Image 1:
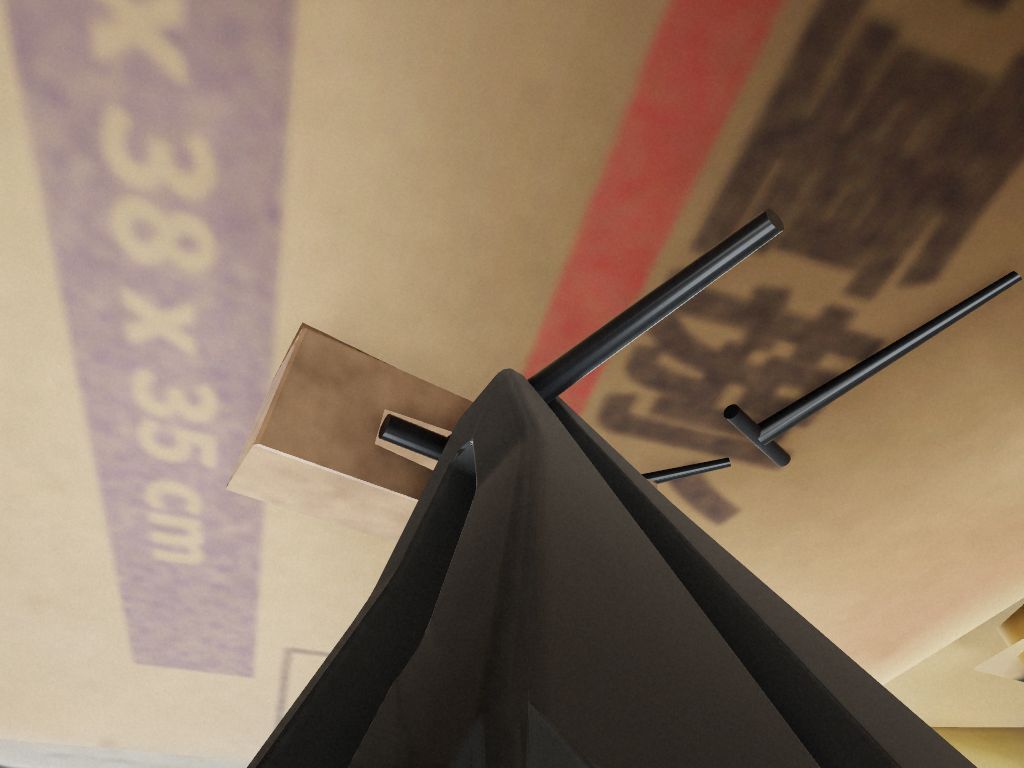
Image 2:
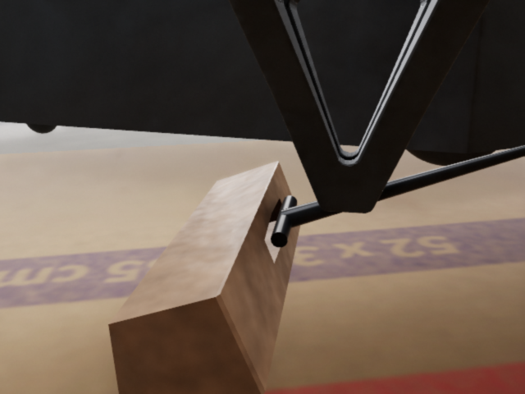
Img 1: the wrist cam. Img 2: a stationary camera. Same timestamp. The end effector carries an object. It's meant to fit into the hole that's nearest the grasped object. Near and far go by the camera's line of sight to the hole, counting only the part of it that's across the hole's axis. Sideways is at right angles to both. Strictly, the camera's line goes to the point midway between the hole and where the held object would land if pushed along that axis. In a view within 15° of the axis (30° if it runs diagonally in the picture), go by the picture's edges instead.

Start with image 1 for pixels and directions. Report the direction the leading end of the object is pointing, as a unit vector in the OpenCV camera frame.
[-0.54, 0.42, 0.73]
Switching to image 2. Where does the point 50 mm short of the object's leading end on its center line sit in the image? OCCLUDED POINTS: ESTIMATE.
x=446, y=173
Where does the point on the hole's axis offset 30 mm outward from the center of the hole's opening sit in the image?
x=374, y=199
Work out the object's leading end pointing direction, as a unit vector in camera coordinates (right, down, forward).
[-0.92, 0.28, 0.27]
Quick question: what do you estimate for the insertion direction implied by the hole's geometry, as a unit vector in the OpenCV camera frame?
[-0.92, 0.28, 0.28]
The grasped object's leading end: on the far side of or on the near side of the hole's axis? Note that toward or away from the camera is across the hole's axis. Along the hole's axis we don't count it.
far side
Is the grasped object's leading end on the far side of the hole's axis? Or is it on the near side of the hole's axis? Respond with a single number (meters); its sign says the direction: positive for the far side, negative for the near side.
+0.0011
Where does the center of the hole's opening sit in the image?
x=277, y=227
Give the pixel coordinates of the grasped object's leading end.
x=277, y=221
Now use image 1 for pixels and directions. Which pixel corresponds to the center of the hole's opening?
x=454, y=455
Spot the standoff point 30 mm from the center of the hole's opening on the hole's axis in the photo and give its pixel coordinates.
x=543, y=391
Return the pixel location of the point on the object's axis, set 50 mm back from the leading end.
x=624, y=328
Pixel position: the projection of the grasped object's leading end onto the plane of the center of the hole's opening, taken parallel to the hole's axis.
x=445, y=458
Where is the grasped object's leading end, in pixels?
x=446, y=457
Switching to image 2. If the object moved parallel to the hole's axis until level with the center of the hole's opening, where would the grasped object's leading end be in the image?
x=276, y=221
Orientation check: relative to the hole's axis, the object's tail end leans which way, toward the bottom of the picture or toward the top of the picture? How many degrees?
0°
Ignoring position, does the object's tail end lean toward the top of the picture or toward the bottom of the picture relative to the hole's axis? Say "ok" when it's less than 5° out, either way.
ok
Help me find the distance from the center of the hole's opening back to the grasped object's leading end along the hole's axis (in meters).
0.0004 m
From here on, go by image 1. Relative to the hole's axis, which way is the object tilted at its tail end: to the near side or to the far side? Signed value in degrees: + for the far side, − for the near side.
0
